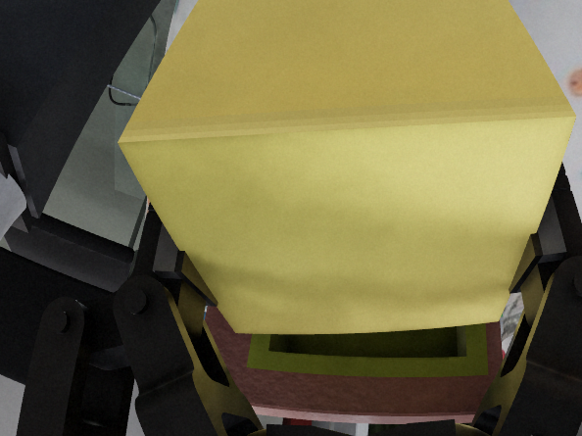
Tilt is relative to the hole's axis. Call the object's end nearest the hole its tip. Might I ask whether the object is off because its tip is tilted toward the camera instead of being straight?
Yes
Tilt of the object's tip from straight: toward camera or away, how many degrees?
Toward, 6°
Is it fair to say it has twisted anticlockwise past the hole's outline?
Yes
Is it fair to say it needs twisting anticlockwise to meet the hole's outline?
No
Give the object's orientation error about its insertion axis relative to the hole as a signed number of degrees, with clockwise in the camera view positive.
-4°
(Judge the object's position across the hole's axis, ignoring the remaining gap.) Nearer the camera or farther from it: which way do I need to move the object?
Farther from it.
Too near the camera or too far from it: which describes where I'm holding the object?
Too near the camera.
